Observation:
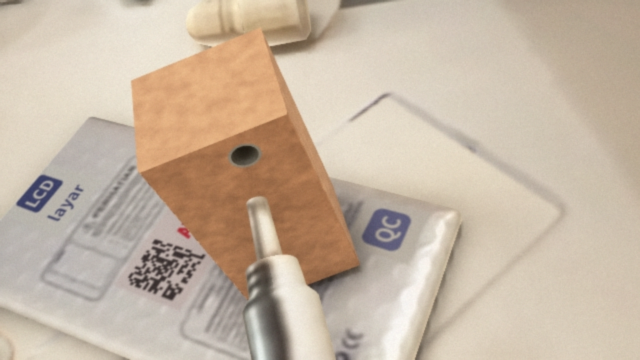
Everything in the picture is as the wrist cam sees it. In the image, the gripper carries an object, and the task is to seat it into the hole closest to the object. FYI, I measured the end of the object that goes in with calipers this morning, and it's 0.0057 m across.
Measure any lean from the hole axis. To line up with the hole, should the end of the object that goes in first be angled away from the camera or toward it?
away

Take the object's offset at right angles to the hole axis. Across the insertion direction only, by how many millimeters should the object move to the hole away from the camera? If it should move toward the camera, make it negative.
-4.4 mm

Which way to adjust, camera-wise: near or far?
Near.

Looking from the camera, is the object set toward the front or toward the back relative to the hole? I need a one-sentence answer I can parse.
It is set toward the back.
